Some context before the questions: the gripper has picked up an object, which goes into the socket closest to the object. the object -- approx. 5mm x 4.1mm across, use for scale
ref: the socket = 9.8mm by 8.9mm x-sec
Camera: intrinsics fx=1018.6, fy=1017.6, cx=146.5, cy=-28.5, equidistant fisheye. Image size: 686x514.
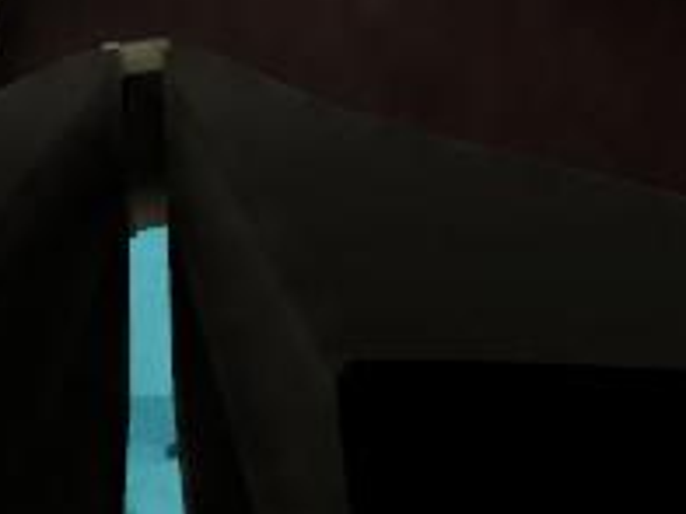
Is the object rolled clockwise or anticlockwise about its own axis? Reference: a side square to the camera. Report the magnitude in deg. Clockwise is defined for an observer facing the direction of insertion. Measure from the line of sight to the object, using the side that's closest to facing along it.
anticlockwise, 11°
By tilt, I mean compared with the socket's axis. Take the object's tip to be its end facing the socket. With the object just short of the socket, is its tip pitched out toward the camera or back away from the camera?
Back away from the camera
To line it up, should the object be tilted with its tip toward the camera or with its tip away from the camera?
Tilt it 2° with its tip toward the camera.
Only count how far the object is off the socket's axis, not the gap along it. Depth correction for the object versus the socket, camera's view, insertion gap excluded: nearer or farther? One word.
nearer
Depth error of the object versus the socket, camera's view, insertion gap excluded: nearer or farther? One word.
farther
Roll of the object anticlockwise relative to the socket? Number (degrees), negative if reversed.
11
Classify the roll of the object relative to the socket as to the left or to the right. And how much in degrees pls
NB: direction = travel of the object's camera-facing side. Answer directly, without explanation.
right, 11°
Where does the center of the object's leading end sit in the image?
(147, 217)
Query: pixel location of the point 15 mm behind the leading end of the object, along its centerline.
(142, 83)
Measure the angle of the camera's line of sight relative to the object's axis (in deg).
42°
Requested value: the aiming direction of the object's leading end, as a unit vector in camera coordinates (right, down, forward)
[0.02, 0.83, 0.56]
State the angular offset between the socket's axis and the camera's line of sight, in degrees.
32°
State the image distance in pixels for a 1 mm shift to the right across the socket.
9.6
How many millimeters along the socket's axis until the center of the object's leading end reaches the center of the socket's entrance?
31.1 mm
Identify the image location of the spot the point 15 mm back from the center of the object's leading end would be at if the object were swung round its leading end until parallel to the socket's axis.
(138, 78)
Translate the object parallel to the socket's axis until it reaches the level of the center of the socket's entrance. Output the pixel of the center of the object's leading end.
(159, 416)
